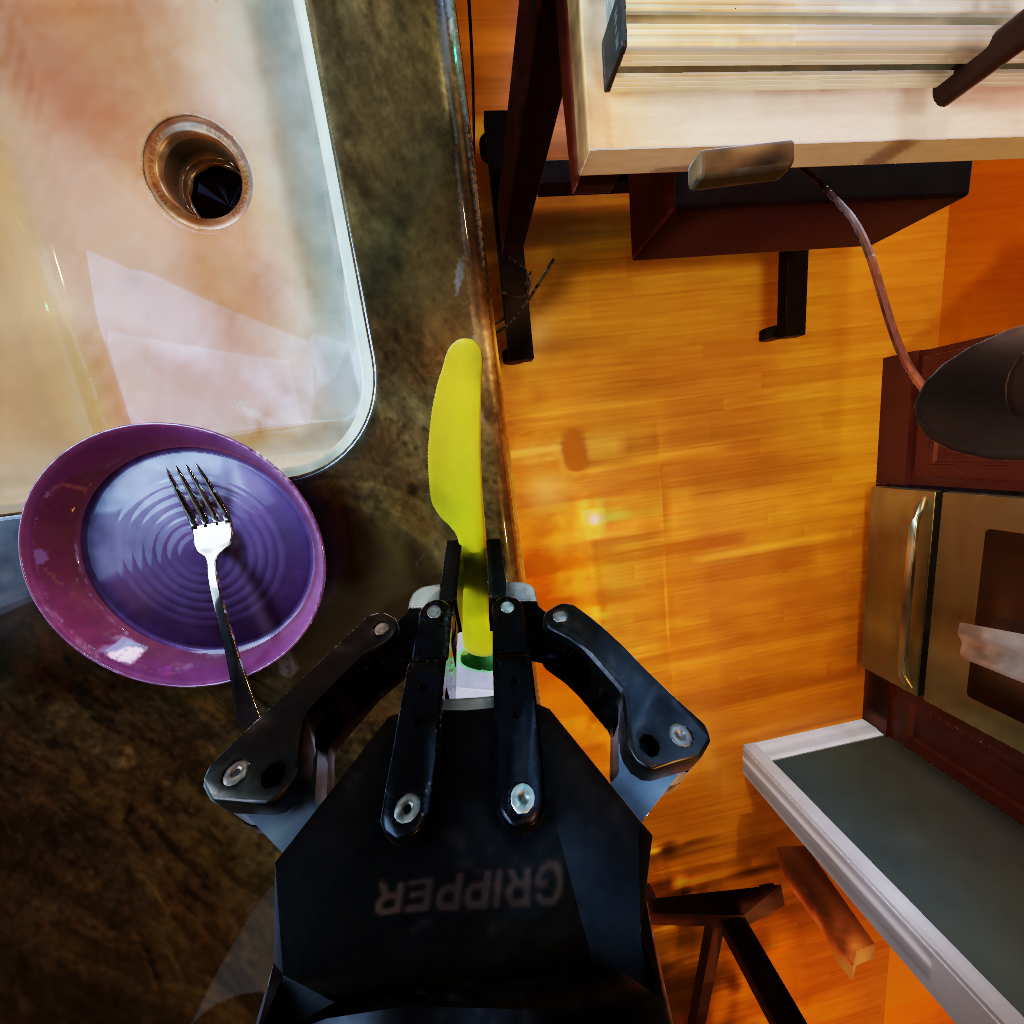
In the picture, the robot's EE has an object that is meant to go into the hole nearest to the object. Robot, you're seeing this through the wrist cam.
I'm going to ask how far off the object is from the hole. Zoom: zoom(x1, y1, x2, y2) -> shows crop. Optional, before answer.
zoom(400, 570, 550, 720)
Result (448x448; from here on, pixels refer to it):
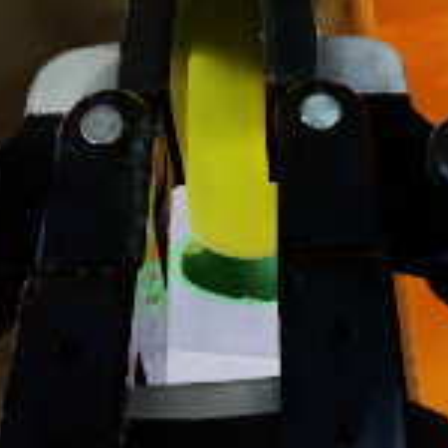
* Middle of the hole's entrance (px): x=249, y=266
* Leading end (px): x=248, y=251
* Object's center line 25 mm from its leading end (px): x=241, y=172
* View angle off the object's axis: 34.2°
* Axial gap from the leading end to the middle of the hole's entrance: 1.06 cm
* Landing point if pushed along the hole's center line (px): x=244, y=281
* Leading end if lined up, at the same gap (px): x=253, y=237

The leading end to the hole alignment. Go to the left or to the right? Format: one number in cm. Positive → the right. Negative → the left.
0.06

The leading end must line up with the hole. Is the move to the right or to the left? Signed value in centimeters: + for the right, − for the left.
0.06

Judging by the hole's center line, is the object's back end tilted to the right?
No

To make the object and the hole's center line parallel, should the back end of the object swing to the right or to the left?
Right

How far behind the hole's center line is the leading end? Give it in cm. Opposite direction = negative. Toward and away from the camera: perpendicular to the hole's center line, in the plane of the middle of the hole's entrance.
-0.34

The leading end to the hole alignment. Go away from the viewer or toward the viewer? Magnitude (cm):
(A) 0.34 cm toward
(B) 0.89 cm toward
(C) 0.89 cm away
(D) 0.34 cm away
D
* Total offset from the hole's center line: 0.34 cm
